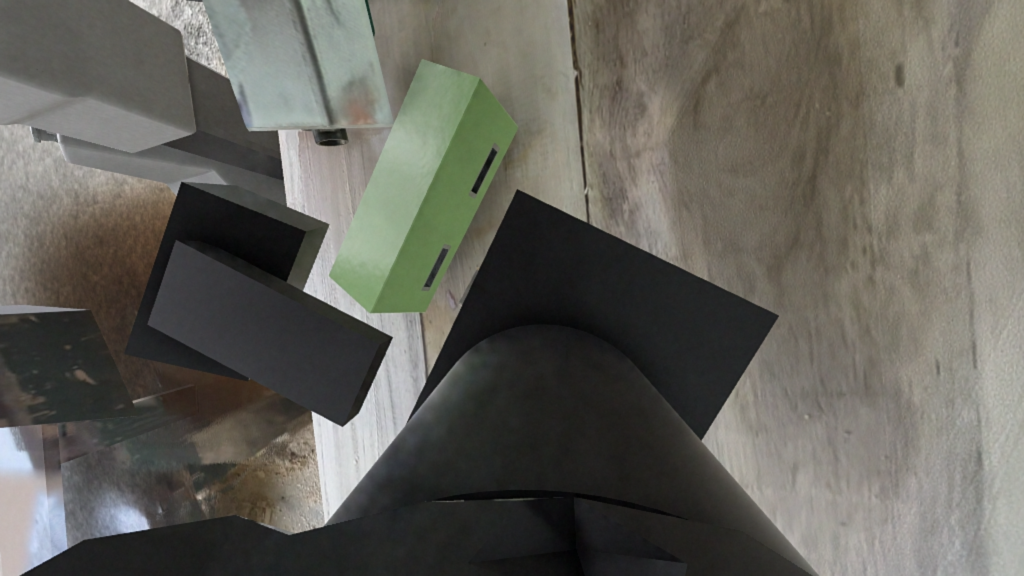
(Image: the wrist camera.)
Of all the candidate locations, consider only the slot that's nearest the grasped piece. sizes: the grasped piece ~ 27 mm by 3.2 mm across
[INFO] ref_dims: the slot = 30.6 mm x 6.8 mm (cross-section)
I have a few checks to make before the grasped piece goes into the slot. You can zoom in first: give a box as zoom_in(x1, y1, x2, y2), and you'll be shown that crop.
zoom_in(400, 200, 520, 320)
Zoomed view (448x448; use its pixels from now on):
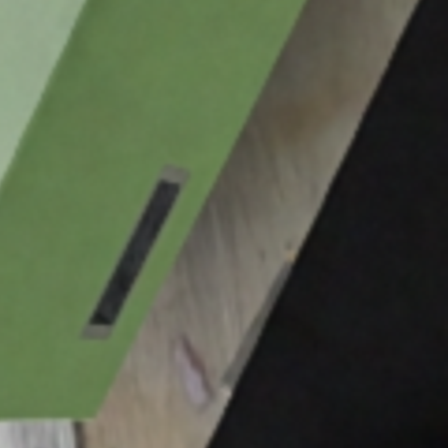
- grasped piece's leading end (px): (257, 320)
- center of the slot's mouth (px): (135, 254)
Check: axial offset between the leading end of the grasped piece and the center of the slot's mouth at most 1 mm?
no
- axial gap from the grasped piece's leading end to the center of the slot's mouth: 33.1 mm
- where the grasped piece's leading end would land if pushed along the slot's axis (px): (127, 229)
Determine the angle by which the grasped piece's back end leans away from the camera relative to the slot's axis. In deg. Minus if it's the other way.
1
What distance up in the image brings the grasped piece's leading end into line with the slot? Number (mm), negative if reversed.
-2.9
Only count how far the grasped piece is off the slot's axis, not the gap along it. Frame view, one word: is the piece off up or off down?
up
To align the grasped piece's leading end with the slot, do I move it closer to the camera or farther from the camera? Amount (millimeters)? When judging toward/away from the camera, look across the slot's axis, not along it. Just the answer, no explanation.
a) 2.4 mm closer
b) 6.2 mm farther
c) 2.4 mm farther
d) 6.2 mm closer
b
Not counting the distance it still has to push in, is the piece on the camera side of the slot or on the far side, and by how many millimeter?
On the camera side, 6.2 mm.
